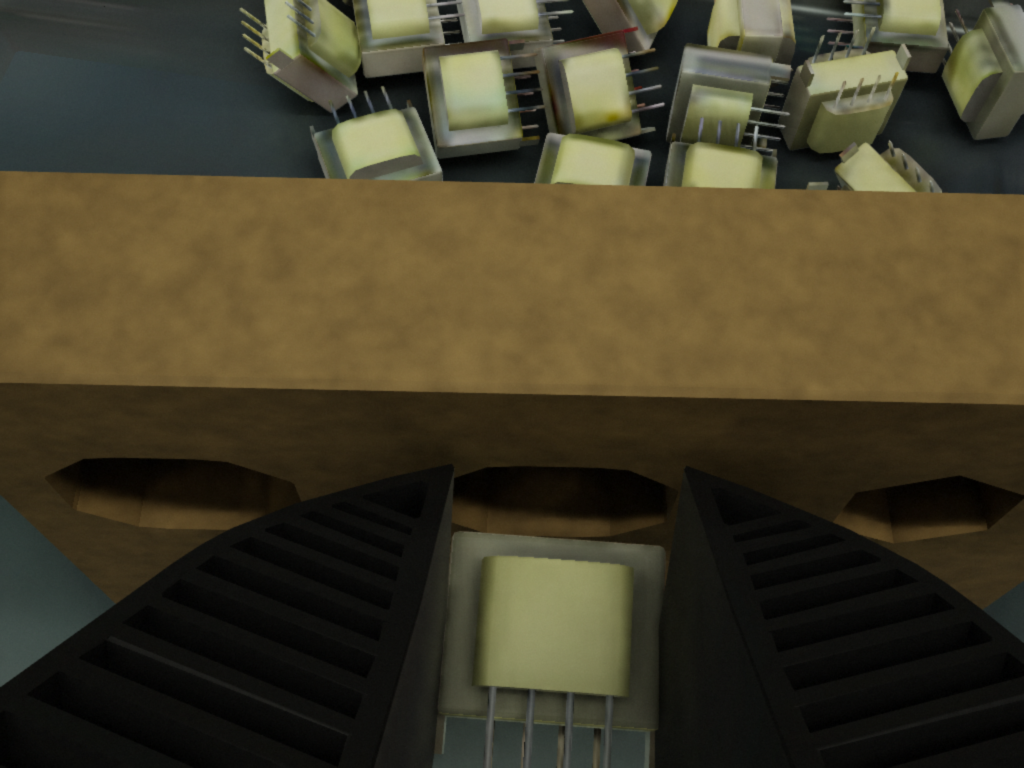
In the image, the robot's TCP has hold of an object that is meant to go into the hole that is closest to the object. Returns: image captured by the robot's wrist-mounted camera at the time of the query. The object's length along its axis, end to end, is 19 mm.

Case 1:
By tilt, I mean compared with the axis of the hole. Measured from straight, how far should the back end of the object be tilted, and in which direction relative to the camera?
9°, toward the camera
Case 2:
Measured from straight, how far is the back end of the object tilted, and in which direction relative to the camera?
9°, away from the camera
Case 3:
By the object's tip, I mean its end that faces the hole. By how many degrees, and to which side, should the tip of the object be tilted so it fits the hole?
4° to the left
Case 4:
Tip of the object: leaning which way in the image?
Right
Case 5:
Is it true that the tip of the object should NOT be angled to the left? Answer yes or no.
no
